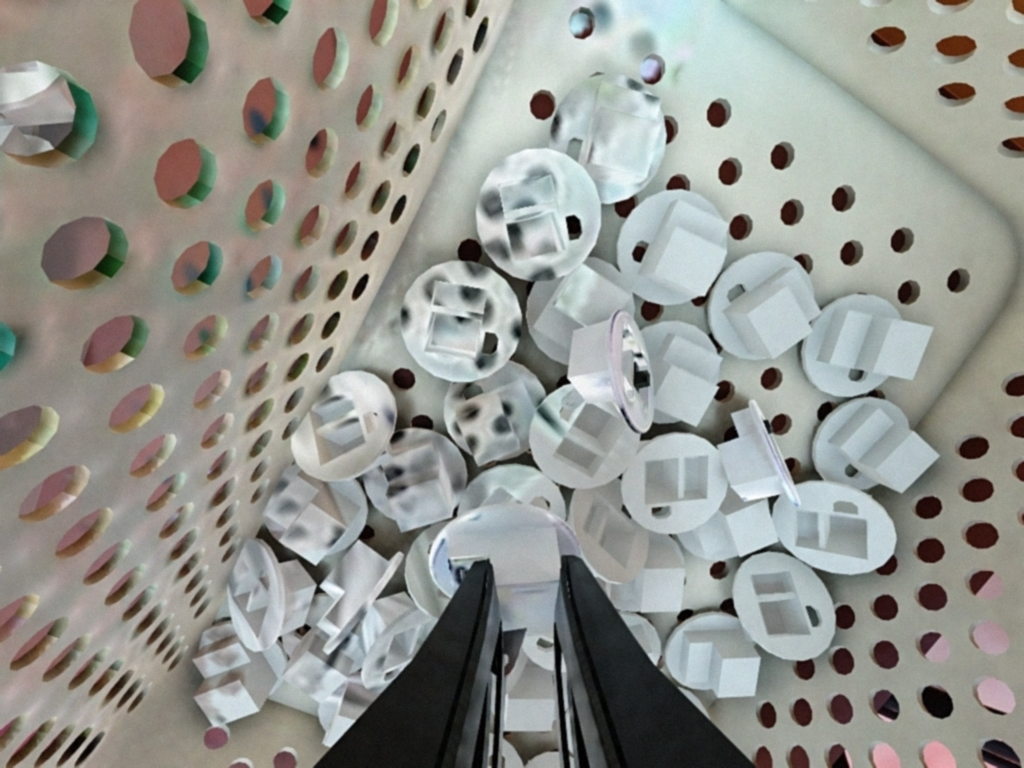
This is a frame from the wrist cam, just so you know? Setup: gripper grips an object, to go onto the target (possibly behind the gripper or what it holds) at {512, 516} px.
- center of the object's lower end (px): x=504, y=553
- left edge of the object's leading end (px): x=431, y=561
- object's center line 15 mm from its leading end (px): x=508, y=615
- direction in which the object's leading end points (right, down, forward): [-0.07, -0.48, 0.88]
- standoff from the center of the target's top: 0.0349 m
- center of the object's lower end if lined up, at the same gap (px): x=520, y=593
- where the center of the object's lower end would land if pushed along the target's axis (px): x=499, y=485

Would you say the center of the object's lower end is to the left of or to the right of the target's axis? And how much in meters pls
left, 0.0028 m

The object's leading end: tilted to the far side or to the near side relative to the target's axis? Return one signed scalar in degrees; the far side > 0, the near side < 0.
-15

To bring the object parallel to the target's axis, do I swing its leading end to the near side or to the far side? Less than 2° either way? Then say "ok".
far side

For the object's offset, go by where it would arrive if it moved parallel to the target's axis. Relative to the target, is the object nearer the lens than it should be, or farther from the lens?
Nearer
